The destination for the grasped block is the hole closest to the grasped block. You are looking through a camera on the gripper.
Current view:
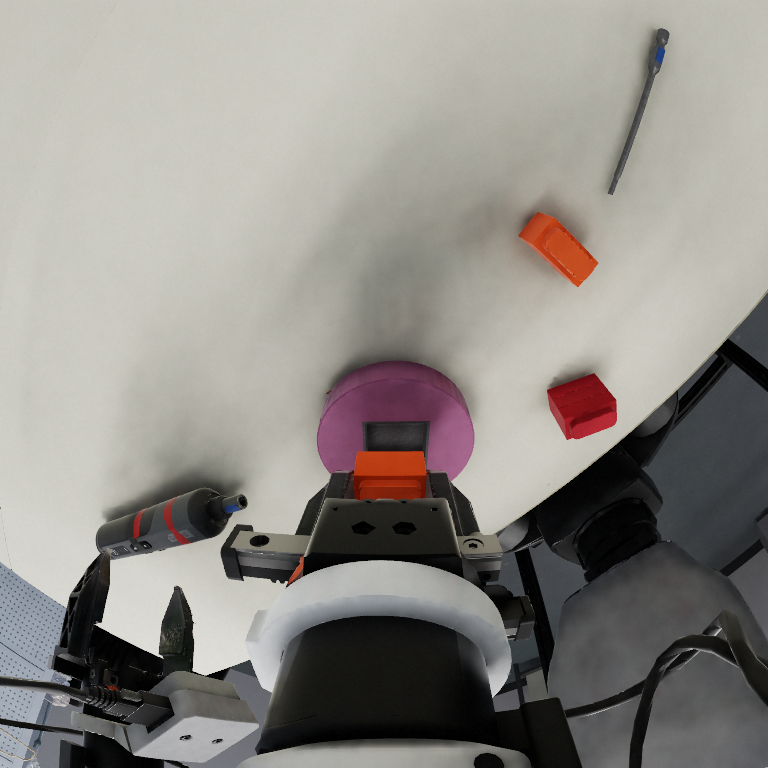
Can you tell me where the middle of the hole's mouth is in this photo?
(395, 447)
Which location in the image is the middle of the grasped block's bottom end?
(390, 478)
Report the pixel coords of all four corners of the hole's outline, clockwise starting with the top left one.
(364, 423), (427, 423), (424, 468), (367, 469)
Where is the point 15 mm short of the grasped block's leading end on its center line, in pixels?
(390, 497)
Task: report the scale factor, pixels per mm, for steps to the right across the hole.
1.9
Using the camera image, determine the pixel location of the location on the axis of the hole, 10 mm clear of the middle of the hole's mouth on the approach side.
(396, 459)
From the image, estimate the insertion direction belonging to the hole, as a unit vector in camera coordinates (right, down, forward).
[0.00, -0.52, 0.86]
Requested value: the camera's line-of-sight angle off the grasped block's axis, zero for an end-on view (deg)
35°
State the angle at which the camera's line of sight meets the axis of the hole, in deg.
40°
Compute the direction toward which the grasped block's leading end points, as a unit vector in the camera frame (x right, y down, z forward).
[0.01, -0.36, 0.93]
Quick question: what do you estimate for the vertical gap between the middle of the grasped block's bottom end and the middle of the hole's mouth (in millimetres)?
24.1 mm
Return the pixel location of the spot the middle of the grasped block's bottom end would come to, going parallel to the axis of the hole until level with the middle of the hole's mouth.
(389, 446)
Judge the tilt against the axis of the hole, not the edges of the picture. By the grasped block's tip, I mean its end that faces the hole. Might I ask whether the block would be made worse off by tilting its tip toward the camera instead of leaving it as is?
No
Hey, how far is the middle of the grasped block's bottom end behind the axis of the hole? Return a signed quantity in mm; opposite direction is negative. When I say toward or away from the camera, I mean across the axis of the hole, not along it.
-0.5
